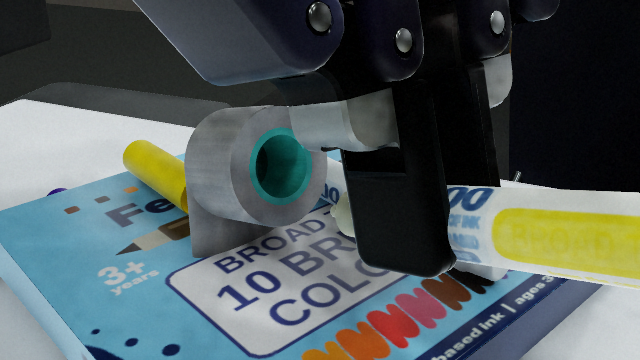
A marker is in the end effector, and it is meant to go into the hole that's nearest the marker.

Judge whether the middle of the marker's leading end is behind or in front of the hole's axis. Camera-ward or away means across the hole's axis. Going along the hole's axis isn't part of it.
in front
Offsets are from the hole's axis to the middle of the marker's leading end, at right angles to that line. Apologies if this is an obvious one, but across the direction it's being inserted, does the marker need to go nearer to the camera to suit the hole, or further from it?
further
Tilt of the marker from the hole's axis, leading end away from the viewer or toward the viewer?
away
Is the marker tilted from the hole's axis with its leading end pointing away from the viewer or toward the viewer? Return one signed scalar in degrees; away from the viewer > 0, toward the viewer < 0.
+1.5
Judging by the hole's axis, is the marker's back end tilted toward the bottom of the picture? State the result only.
no
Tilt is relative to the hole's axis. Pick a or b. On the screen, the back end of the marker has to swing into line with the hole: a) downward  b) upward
a
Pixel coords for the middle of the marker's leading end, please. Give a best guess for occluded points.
(332, 210)
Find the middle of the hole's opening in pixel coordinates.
(282, 166)
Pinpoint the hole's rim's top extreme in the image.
(285, 134)
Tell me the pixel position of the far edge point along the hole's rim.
(306, 169)
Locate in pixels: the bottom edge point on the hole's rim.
(278, 198)
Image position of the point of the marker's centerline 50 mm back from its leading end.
(503, 227)
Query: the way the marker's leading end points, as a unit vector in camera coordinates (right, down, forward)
[-0.63, -0.02, 0.78]
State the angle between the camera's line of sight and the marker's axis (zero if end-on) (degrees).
40.1°
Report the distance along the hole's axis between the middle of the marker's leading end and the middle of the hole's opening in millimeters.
24.2 mm
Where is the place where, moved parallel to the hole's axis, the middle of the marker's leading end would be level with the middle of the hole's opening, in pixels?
(276, 202)
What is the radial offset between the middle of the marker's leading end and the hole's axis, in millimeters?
10.4 mm
